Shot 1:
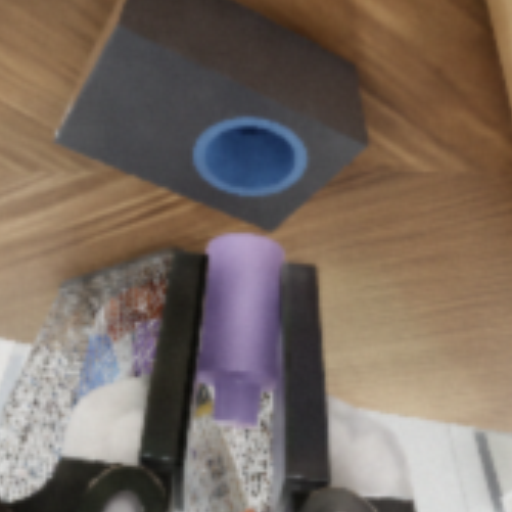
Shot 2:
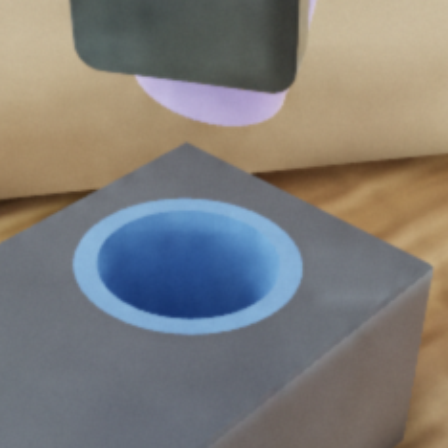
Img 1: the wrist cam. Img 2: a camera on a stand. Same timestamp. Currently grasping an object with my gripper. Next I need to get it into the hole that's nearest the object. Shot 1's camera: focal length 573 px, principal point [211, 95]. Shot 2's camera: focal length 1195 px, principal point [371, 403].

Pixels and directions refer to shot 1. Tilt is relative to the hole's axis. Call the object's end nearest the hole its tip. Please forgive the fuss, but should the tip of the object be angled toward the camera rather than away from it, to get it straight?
No

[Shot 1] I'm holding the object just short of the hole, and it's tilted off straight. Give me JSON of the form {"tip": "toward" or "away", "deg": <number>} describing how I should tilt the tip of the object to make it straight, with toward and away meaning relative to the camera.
{"tip": "away", "deg": 11}

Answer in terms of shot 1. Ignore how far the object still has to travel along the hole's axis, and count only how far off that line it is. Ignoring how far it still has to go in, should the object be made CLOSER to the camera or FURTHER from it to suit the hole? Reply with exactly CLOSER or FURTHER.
CLOSER

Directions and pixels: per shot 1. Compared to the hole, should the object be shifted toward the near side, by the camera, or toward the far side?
Toward the near side, 2.0 mm.
